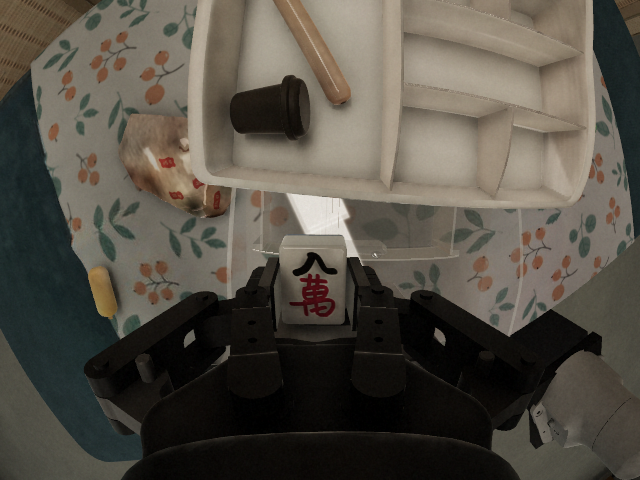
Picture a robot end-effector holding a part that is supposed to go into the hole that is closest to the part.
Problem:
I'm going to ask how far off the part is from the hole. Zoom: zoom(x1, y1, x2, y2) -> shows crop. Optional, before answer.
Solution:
zoom(230, 190, 450, 410)
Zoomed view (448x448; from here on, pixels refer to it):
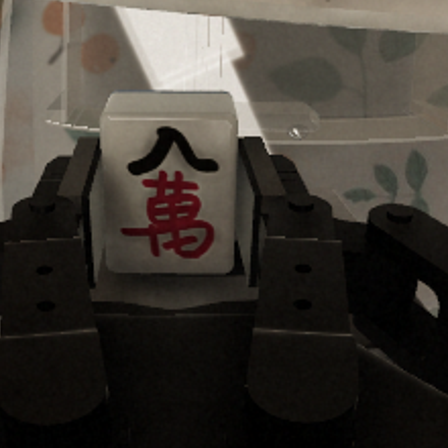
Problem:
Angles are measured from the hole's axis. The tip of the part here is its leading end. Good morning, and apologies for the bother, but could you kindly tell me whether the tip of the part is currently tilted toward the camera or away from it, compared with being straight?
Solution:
Away
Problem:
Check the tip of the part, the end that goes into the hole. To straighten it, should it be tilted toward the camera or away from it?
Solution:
Toward the camera
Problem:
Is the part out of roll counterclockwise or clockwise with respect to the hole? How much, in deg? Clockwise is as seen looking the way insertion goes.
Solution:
clockwise, 2.4 degrees
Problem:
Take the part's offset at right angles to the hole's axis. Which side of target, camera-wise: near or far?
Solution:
Near.
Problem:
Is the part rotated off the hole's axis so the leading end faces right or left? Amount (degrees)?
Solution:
right, 1.1 degrees
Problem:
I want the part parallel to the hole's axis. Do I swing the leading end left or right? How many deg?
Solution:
left, 1.1 degrees
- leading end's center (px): x=171, y=255
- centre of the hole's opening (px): x=212, y=256
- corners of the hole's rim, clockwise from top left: x=150, y=239, x=268, y=239, x=282, y=275, x=148, y=275
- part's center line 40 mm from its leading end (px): x=169, y=112
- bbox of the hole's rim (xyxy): [148, 239, 282, 275]
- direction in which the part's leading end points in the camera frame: [0.00, 0.96, 0.28]
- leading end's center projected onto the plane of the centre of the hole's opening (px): x=170, y=263
